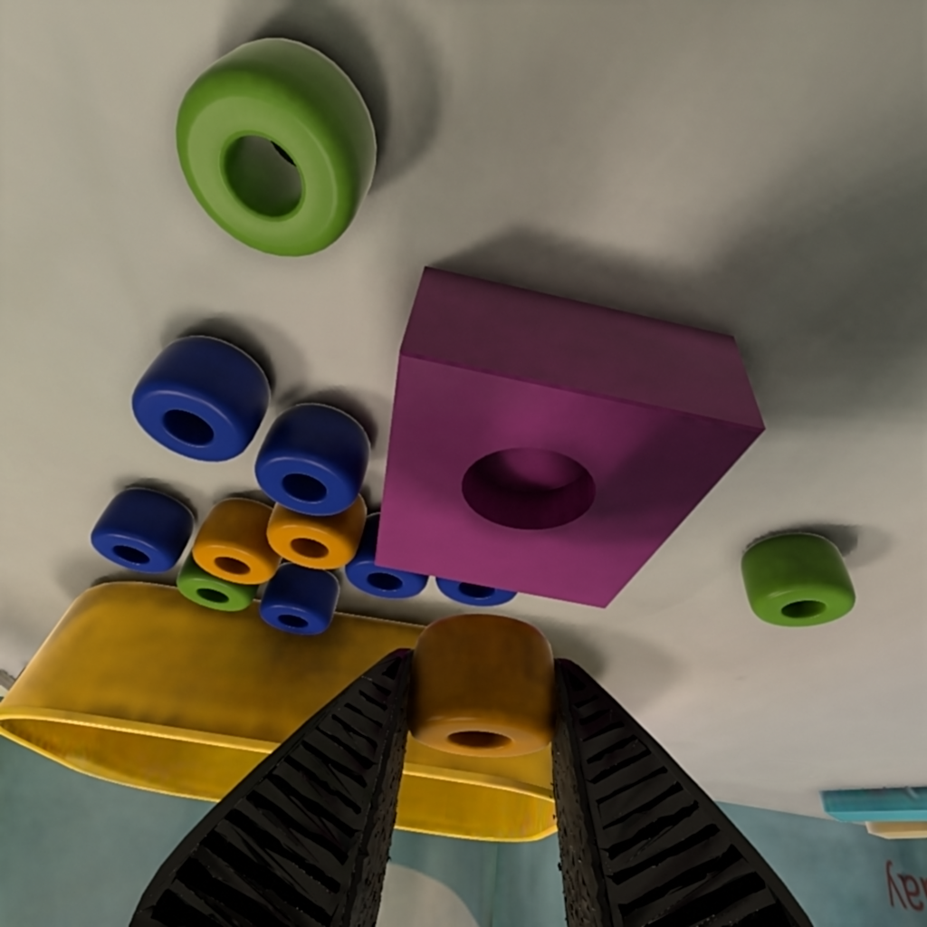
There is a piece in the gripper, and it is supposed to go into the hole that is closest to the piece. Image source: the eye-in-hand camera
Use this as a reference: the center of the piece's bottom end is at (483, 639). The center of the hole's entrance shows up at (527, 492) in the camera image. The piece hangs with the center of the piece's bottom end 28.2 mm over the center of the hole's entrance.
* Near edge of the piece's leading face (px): (484, 609)
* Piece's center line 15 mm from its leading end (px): (480, 716)
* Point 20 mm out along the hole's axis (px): (523, 573)
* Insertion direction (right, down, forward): [0.11, -0.76, 0.65]
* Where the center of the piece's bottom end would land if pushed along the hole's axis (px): (494, 525)

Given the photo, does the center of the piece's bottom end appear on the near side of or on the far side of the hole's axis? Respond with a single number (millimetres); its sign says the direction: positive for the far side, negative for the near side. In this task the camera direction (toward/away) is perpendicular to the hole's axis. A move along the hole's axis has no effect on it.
14

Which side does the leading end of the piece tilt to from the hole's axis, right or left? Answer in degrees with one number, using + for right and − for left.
-3

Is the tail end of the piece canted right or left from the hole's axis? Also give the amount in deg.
Right, 3°
